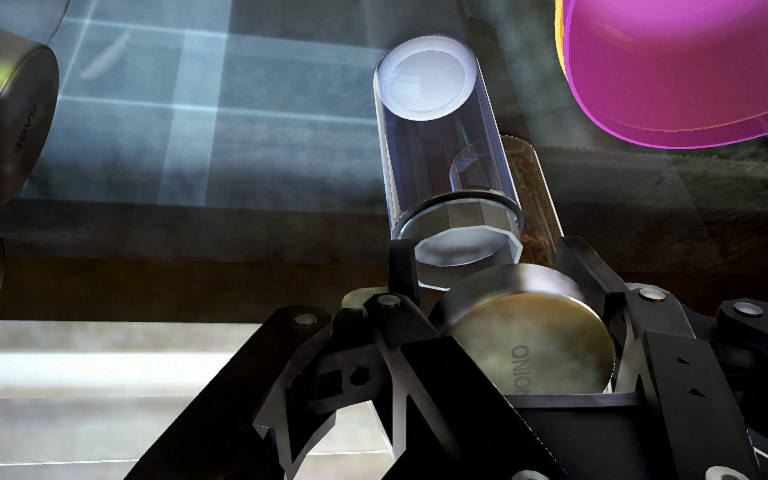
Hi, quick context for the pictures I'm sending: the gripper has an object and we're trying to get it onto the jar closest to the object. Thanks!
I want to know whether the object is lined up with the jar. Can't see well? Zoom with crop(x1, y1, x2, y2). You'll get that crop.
crop(250, 10, 720, 480)
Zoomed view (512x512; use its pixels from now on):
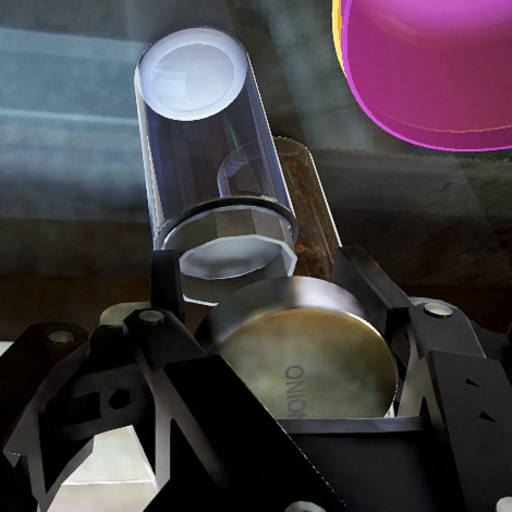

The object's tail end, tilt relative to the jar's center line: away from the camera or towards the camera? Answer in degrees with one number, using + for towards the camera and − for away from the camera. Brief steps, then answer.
If it were straight, the object would be seen about 68° from end-on
It's seen about 38° from end-on
Its tail end leans 68 - 38 = 30° towards the camera, so its leading end points away from the camera
Answer: 30

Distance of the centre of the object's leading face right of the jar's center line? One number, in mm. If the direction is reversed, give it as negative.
7.9

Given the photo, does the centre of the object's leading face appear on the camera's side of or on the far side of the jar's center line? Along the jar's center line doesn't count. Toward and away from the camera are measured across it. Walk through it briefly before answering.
Leading end at [282, 358], jar at [231, 273]
Gap along the axis ≈ 35.1 mm
Pushed straight on, it lands at [253, 235]
Its miss has a component of 32.4 px towards the camera
Scale that way ≈ 1.96 px/mm
Offset = 32.4 / 1.96 = 16.5 mm
Answer: Camera's side

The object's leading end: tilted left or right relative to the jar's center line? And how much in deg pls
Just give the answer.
Left, 4 degrees
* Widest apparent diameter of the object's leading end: 192 px
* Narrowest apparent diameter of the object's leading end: 153 px
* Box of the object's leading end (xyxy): [188, 275, 377, 431]
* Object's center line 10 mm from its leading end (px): [292, 386]
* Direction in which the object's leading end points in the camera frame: [-0.02, -0.43, 0.90]
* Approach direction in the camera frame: [-0.09, -0.82, 0.57]
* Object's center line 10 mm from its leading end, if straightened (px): [291, 400]
